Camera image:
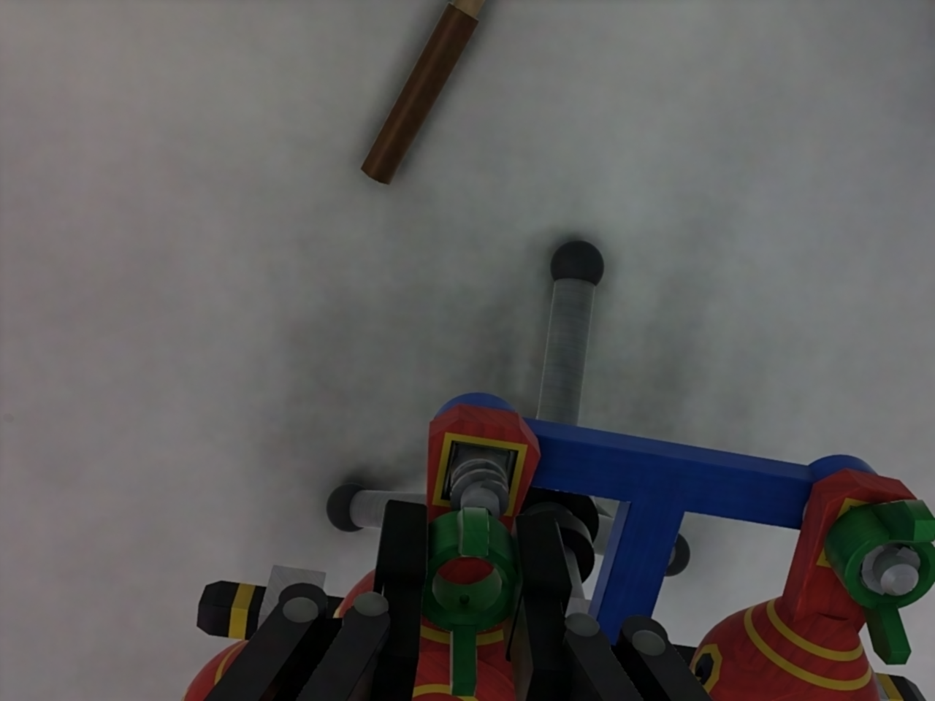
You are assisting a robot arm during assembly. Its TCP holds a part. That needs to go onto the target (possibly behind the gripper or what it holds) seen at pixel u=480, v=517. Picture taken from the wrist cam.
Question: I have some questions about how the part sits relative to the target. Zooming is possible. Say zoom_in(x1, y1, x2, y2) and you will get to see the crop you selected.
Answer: zoom_in(400, 470, 580, 650)
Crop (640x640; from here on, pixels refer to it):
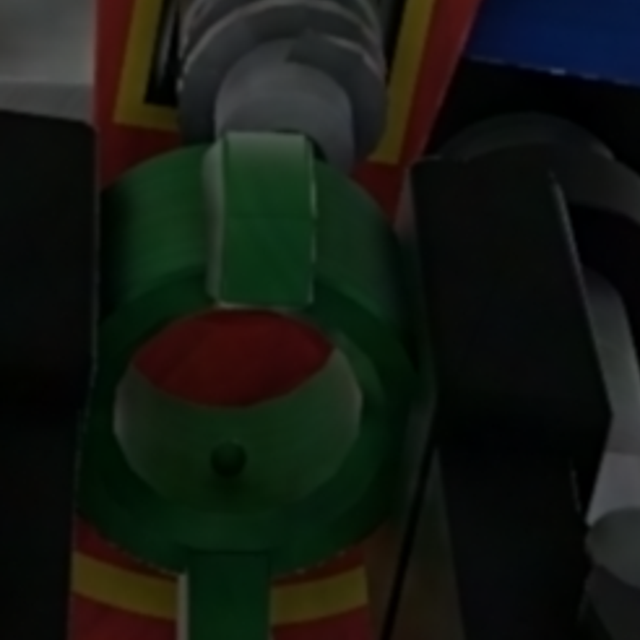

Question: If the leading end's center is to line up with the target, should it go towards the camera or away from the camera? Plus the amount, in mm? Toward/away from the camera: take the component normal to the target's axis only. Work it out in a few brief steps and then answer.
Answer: Leading end at [229, 293], target at [286, 168]
Gap along the axis ≈ 3.4 mm
Pushed straight on, it lands at [227, 253]
Its miss has a component of 81.6 px away from the camera
Scale that way ≈ 16.6 px/mm
Offset = 81.6 / 16.6 = 4.9 mm
=> Towards, 4.9 mm

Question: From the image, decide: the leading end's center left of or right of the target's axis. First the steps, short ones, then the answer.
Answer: Leading end at [229, 293], target at [286, 168]
Gap along the axis ≈ 3.4 mm
Pushed straight on, it lands at [227, 253]
Its miss has a component of 64.0 px left
Scale that way ≈ 19.78 px/mm
Offset = 64.0 / 19.78 = 3.2 mm
=> Left

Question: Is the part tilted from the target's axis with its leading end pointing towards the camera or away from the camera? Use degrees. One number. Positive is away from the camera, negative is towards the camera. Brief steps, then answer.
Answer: Leading end at [229, 293]
10 mm back along its center line: [237, 415]
If it were straight, that would be at [235, 422]
The difference has a component of 6.6 px towards the camera
At about 17.33 px/mm, that's 6.6 / 17.33 = 0.4 mm
Its rear end leans asin(0.4 / 10) = 2° that way, so its leading end points away from the camera
=> 2
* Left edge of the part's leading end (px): [49, 306]
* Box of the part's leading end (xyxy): [48, 136, 409, 444]
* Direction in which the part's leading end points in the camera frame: [-0.04, -0.36, 0.93]
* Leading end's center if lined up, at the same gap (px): [289, 207]
